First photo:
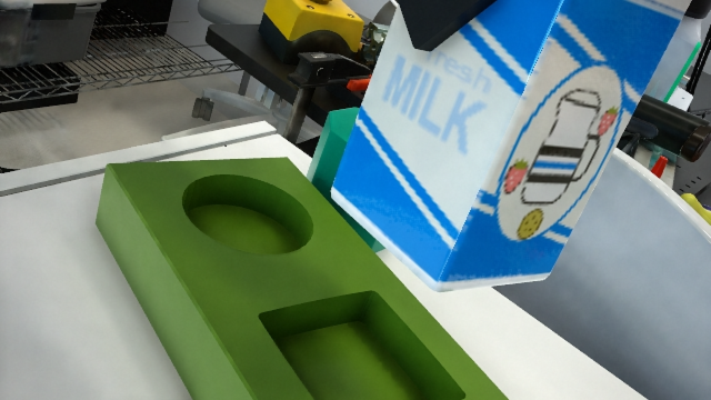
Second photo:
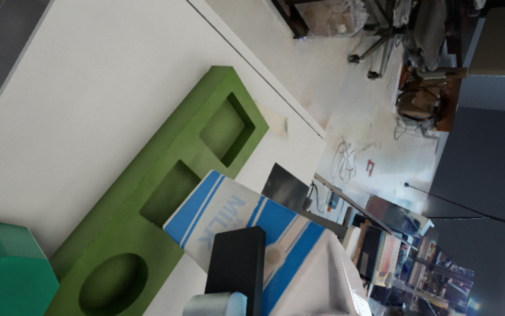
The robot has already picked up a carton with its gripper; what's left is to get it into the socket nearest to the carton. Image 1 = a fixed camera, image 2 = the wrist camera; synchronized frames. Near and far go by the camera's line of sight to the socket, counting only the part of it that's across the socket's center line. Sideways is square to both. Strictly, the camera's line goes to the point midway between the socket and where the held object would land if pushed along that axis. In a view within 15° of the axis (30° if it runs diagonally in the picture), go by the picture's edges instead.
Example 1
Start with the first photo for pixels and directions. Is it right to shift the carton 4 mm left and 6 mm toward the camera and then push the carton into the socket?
Not yet. Tilt the carton's back end 2° right and 7° toward the camera, pivoting on its leading end. Then make that move, and guide it straight in.

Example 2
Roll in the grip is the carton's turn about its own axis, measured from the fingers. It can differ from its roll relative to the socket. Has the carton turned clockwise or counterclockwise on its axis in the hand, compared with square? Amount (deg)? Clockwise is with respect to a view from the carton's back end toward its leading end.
Clockwise, 2°

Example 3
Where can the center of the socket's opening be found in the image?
(361, 354)

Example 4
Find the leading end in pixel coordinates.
(436, 240)

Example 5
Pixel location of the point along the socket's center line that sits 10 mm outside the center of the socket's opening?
(375, 325)

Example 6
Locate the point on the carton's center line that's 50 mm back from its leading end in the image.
(526, 32)

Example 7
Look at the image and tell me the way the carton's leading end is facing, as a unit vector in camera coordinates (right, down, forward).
[-0.33, 0.87, 0.37]

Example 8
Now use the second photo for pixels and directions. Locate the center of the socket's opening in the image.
(178, 200)

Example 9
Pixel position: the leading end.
(206, 214)

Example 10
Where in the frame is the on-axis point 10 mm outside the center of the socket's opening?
(187, 205)

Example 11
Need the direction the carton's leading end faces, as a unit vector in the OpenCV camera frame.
[-0.64, -0.25, 0.72]

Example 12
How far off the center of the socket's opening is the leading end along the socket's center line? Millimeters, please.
35 mm

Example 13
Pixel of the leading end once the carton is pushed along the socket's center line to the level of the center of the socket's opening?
(172, 195)

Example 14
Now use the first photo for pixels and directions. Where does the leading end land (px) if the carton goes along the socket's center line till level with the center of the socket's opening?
(382, 349)

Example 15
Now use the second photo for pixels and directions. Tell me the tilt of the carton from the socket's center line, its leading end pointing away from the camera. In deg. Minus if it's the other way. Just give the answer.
5
